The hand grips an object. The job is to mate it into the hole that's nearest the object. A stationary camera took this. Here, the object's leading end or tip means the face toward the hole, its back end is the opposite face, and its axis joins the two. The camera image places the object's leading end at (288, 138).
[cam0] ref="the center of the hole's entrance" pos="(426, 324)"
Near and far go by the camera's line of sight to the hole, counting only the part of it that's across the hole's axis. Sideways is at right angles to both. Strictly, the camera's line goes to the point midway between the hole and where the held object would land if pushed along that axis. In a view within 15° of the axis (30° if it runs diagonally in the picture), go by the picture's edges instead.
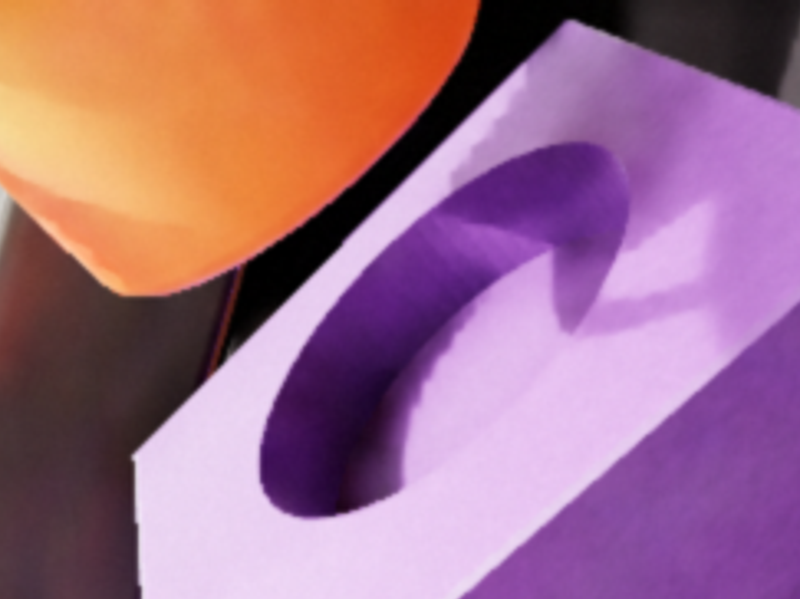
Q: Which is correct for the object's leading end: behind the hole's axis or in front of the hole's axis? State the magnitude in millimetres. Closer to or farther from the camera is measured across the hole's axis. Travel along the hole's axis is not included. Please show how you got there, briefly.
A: Leading end at (288, 138), hole at (426, 324)
Gap along the axis ≈ 24.4 mm
Pushed straight in, it lands at (418, 280)
Its miss has a component of 36.9 px away from the viewer
Scale that way ≈ 3.05 px/mm
Offset = 36.9 / 3.05 = 12.1 mm
Answer: Behind, 12.1 mm
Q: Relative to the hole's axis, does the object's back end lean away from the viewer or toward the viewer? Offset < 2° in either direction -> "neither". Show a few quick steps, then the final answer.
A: Leading end at (288, 138)
10 mm back along its center line: (234, 64)
If it were straight, that would be at (226, 70)
The difference has a component of 0.9 px toward the viewer
At about 1.55 px/mm, that's 0.9 / 1.55 = 0.6 mm
Its back end leans asin(0.6 / 10) = 3° that way, so its leading end points away from the viewer
Answer: Toward
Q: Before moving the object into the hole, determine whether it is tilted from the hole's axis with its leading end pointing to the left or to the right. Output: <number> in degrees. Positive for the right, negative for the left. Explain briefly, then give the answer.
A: Leading end at (288, 138)
10 mm back along its center line: (234, 64)
If it were straight, that would be at (226, 70)
The difference has a component of 9.6 px to the right
At about 8.85 px/mm, that's 9.6 / 8.85 = 1.1 mm
Its back end leans asin(1.1 / 10) = 6° that way, so its leading end points to the left
Answer: -6
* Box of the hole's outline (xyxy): [259, 142, 629, 518]
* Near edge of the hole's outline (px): (504, 412)
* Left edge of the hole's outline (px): (261, 488)
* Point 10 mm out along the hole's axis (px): (373, 267)
